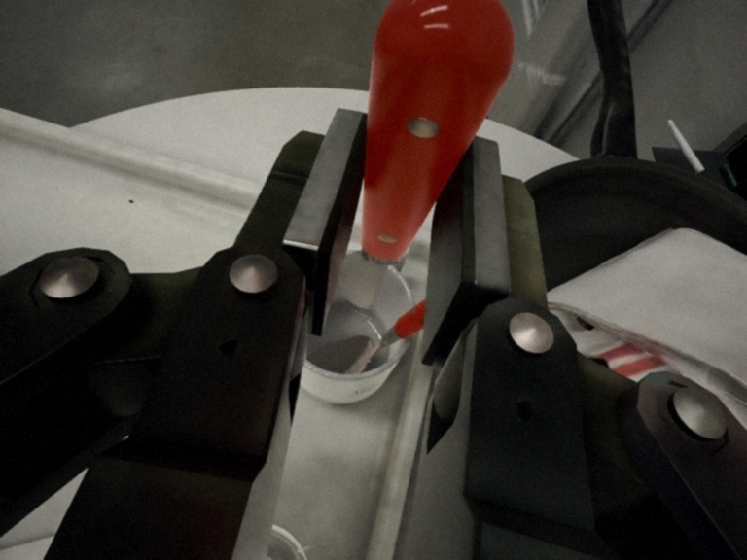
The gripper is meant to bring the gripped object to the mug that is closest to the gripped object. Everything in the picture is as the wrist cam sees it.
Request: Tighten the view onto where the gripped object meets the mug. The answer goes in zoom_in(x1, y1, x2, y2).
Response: zoom_in(270, 200, 520, 450)
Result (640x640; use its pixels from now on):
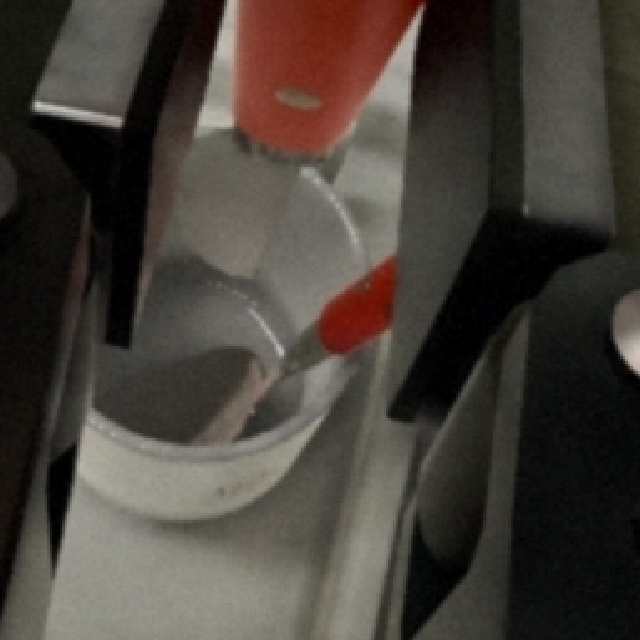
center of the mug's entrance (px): (200, 282)
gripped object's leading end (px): (230, 272)
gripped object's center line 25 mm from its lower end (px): (235, 252)
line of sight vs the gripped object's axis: 10 deg
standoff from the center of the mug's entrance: 14.4 mm
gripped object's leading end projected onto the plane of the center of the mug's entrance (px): (225, 293)
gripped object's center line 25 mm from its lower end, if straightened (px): (239, 230)

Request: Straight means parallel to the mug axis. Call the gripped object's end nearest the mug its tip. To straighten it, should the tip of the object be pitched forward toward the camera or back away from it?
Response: The tip should be pitched forward toward the camera.

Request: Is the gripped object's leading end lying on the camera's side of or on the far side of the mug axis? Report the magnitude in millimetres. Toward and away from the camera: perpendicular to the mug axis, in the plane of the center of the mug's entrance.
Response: 1.4 mm to the camera's side

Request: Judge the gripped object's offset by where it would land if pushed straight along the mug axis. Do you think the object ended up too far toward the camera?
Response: Yes
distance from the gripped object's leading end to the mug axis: 6.3 mm
